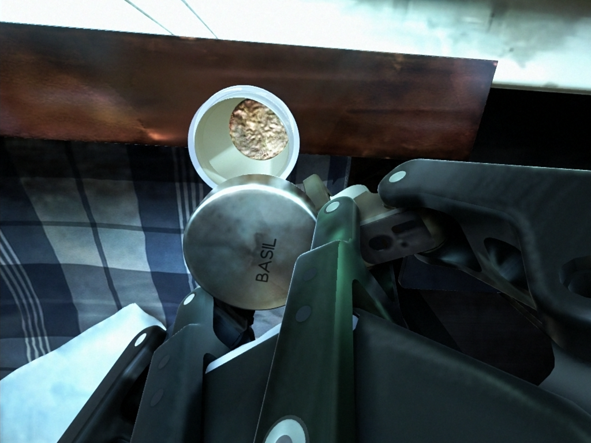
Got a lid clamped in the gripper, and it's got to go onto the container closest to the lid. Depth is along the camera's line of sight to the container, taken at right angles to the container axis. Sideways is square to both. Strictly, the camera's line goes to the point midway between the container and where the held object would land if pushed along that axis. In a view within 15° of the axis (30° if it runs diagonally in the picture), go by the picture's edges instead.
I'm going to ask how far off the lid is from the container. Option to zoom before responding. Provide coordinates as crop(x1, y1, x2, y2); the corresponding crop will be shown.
crop(60, 30, 390, 360)
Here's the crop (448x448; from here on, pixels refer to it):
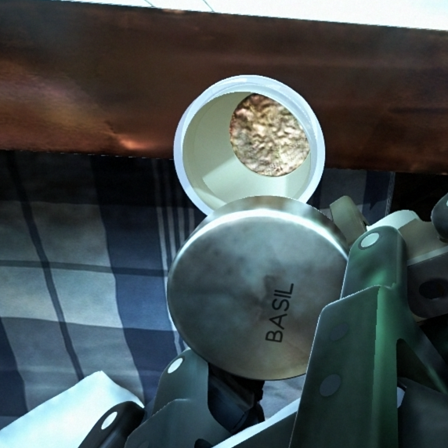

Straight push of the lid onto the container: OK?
Not yet. Shift the lid 16.2 mm left and 22.5 mm towards the camera. Then guide it straight on.
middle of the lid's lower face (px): (270, 278)
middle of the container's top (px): (247, 161)
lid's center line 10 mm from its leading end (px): (266, 297)
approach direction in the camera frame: [-0.03, -0.40, 0.92]
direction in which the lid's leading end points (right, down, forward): [-0.03, -0.40, 0.92]

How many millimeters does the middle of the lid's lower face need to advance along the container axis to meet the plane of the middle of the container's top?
Can't tell exactly from nearly end-on: roughly 13 to 25 mm. A look from the side would settle it.
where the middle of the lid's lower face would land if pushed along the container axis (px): (275, 255)
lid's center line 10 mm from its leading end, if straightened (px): (267, 297)
